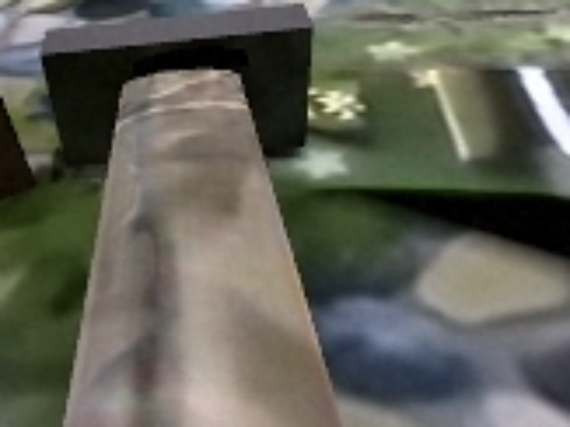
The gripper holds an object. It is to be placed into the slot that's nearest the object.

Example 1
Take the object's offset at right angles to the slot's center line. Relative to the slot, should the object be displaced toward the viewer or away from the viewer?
Toward the viewer
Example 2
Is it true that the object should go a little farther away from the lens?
No
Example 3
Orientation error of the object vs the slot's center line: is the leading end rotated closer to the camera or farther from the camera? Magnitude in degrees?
farther, 11°
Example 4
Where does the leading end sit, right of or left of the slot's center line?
left
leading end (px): (180, 81)
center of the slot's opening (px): (190, 60)
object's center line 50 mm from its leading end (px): (183, 127)
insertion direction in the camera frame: [0.00, -0.68, 0.73]
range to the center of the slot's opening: 27.6 cm
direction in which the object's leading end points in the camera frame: [0.03, -0.53, 0.85]
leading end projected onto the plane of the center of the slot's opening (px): (179, 71)
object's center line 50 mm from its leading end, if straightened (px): (185, 152)
